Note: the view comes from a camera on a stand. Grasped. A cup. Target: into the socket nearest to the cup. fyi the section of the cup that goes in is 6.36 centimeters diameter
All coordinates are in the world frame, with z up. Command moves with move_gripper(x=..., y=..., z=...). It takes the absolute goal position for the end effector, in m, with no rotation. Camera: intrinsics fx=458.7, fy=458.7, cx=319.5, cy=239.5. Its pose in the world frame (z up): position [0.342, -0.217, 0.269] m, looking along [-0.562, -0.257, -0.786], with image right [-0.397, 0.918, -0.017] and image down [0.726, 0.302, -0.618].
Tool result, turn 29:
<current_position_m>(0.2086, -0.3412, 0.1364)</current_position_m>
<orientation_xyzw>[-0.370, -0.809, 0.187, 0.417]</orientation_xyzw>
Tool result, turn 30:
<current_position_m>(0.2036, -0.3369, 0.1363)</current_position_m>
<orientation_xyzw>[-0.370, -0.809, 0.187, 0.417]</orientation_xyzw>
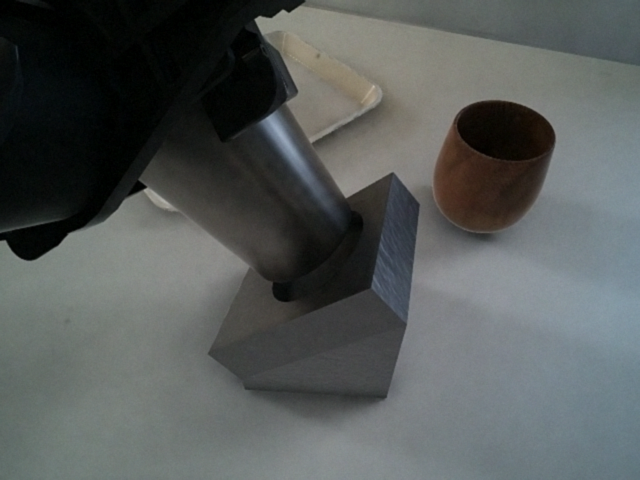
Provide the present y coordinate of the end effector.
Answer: -0.3369 m
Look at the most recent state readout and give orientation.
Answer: [-0.370, -0.809, 0.187, 0.417]
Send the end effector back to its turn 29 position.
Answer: move_gripper(x=0.2086, y=-0.3412, z=0.1364)
